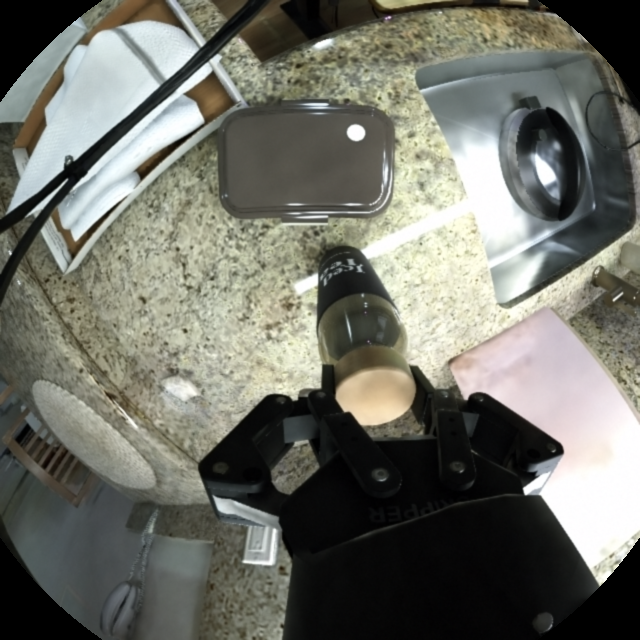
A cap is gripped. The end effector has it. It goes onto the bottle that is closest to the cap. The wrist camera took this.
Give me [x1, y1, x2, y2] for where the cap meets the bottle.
[320, 310, 450, 440]
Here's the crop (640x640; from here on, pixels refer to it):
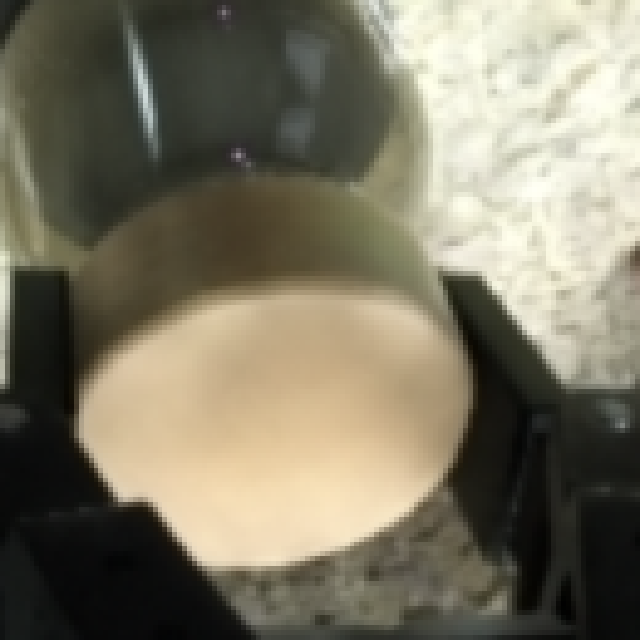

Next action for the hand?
It's lined up and straight, so guide it straight on.

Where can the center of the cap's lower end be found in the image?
(248, 326)

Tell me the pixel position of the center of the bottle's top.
(243, 299)

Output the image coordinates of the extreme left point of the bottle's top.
(90, 335)

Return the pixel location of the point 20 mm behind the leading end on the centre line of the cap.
(268, 438)

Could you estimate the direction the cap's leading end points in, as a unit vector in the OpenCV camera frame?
[0.03, -0.49, 0.87]

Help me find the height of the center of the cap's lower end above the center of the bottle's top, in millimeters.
4.9 mm

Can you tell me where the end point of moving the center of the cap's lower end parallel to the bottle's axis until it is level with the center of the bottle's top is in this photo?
(243, 302)

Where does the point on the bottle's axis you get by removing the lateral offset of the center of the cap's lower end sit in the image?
(248, 323)
